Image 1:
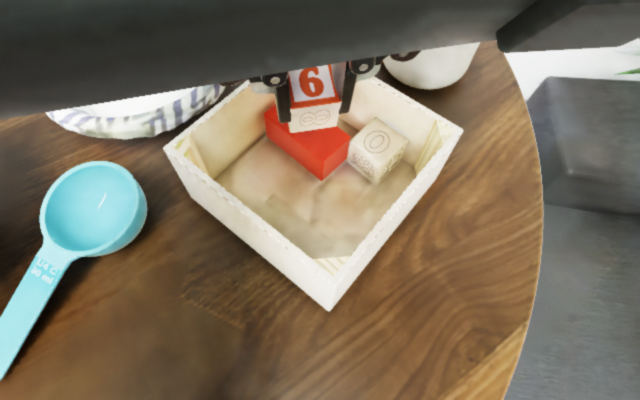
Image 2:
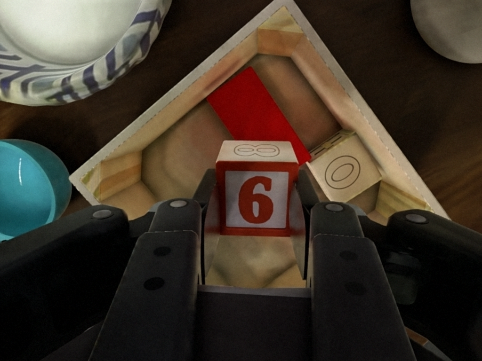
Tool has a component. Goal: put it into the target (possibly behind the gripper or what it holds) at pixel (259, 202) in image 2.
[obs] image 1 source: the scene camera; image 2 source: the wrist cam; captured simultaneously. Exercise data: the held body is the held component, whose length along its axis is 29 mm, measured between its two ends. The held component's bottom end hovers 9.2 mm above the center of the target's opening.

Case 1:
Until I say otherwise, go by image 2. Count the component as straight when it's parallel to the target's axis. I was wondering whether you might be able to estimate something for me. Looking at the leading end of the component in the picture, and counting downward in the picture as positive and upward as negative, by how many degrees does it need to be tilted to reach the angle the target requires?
+10°
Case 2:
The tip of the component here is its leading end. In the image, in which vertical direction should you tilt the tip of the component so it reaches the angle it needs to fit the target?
Down
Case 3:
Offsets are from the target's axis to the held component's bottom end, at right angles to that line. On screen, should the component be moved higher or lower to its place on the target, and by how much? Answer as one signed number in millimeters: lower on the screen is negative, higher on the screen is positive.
-15.9 mm
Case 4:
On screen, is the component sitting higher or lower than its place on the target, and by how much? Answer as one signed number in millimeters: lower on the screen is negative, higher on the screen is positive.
+15.9 mm
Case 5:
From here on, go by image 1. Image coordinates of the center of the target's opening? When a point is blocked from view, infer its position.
(317, 138)
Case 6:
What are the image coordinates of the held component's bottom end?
(309, 109)
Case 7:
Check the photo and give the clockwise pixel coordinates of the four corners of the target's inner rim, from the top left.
(172, 147), (305, 39), (454, 130), (333, 276)
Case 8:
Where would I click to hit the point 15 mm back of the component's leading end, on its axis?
(310, 95)
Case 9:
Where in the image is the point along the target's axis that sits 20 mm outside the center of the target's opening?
(317, 117)
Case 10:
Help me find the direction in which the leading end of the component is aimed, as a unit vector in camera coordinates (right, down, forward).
[-0.06, 0.30, 0.95]
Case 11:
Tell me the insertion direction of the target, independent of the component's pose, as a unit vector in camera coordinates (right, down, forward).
[-0.02, 0.46, 0.89]
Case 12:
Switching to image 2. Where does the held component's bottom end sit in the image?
(256, 172)
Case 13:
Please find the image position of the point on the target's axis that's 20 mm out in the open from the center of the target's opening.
(259, 214)
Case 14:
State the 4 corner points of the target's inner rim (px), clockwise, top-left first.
(80, 179), (284, 5), (443, 225), (239, 360)
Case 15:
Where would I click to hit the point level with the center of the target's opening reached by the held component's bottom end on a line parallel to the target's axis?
(256, 169)
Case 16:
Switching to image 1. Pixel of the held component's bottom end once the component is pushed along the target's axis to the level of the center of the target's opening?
(309, 119)
